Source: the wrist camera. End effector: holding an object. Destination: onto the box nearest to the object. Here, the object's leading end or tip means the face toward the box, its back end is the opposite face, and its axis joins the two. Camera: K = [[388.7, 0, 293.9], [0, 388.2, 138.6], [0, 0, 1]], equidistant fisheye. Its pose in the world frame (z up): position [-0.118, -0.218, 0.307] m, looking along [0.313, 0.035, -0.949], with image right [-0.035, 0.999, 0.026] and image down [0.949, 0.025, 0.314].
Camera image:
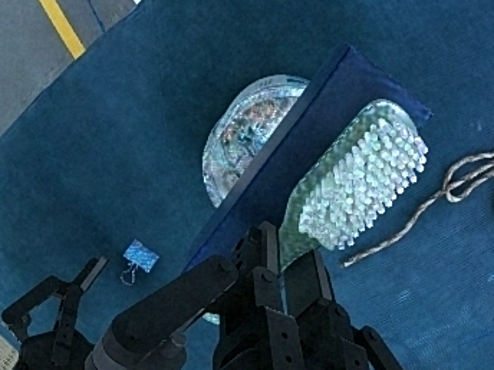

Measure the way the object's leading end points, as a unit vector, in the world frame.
[-0.11, 0.05, -0.99]

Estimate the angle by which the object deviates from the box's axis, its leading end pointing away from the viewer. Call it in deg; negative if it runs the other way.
-6

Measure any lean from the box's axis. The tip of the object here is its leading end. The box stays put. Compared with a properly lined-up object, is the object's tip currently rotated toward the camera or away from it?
The tip is rotated 6° toward the camera.

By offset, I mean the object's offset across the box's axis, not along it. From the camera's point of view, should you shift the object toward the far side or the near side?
The near side

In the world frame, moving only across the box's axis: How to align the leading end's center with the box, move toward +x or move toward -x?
-x

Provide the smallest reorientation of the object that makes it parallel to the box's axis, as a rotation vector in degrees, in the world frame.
[-3, -6, 0]

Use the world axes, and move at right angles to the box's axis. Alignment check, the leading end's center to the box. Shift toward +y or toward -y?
+y

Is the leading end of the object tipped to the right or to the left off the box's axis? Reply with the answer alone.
right

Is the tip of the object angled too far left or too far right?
Too far right
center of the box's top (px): (296, 206)
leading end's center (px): (291, 238)
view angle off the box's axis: 28 degrees
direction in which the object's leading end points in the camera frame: [0.03, -0.42, 0.91]
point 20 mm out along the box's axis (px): (297, 226)
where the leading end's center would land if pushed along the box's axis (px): (291, 224)
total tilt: 7 degrees
